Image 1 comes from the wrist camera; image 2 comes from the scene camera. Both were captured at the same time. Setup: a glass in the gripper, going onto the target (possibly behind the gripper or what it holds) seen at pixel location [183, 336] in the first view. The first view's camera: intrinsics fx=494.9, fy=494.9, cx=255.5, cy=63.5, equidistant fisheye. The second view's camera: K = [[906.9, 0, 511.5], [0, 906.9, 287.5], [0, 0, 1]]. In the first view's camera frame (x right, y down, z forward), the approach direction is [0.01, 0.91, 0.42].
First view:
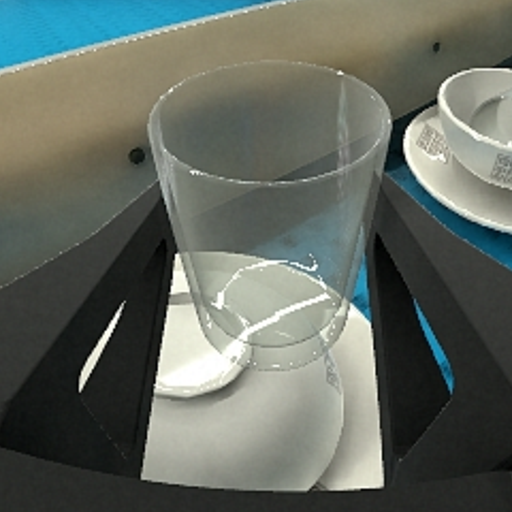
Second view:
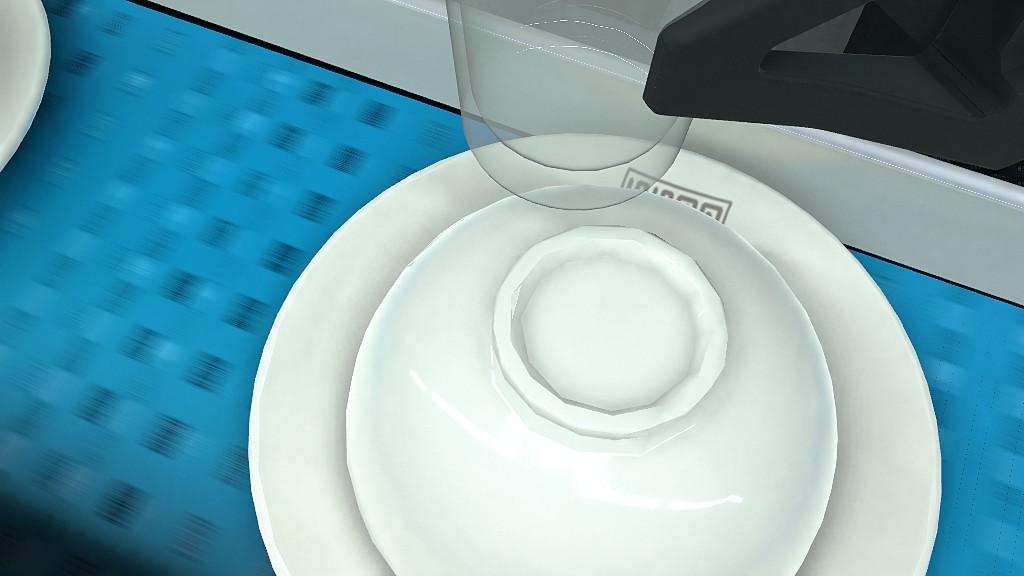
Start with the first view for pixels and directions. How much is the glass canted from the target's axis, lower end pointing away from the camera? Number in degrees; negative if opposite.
0
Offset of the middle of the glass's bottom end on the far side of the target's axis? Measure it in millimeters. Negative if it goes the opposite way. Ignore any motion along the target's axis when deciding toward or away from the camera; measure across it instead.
-10.9
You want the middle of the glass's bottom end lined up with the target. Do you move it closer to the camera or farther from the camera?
Farther
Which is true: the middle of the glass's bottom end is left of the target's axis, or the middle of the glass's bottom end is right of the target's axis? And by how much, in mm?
Right, 27.4 mm
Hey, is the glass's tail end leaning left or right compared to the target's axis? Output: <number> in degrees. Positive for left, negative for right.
1
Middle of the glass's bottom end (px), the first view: (272, 314)
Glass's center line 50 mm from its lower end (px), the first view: (271, 176)
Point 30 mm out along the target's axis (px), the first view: (171, 279)
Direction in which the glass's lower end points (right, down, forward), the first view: [0.03, 0.91, 0.42]
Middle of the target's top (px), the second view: (611, 320)
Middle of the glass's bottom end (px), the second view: (572, 126)
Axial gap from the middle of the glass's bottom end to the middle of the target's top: 23.5 mm
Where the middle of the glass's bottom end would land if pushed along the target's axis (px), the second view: (563, 199)
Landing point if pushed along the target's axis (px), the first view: (272, 356)
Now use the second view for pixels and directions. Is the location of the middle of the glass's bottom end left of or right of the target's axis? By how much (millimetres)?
Left, 13.4 mm
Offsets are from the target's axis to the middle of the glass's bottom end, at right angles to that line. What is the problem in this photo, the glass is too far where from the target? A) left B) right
A
